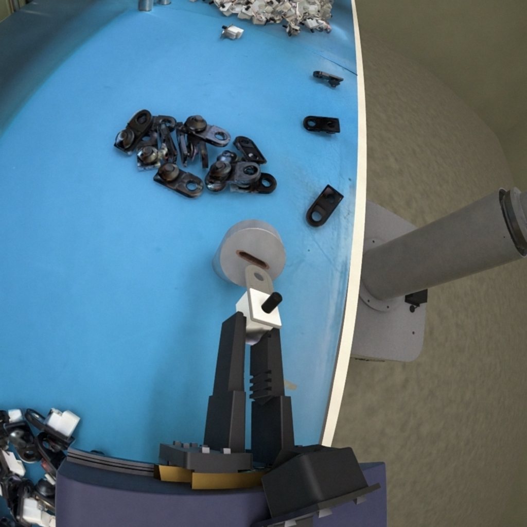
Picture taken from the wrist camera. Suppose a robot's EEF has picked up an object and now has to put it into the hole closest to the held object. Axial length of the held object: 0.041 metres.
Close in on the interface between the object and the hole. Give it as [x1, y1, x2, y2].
[200, 230, 320, 350]
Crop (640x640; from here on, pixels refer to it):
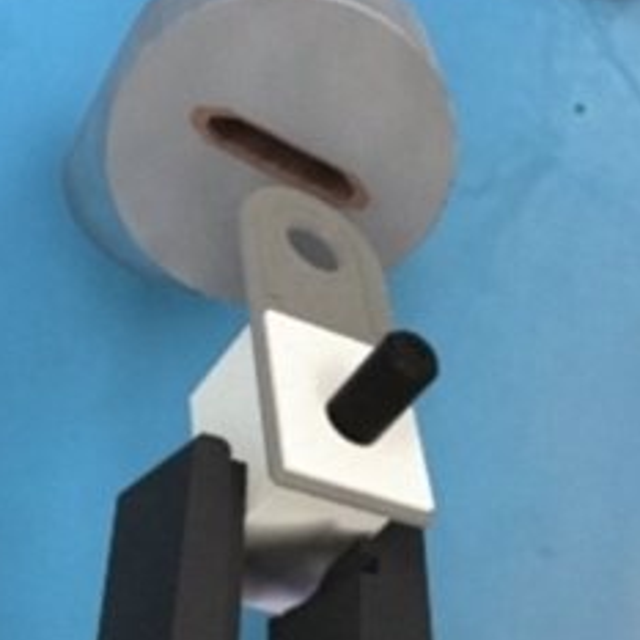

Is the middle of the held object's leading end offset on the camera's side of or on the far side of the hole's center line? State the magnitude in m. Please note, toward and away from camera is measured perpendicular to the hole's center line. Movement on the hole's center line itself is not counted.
0.000 m

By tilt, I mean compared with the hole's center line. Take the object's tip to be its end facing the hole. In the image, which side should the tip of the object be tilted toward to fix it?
Right

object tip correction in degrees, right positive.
2

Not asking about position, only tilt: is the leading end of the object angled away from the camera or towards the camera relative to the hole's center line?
towards

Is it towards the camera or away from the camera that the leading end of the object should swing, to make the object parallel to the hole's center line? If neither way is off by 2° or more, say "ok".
away

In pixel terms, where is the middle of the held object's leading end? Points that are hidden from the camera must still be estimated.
(303, 196)

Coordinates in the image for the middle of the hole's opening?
(281, 159)

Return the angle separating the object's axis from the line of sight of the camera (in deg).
41
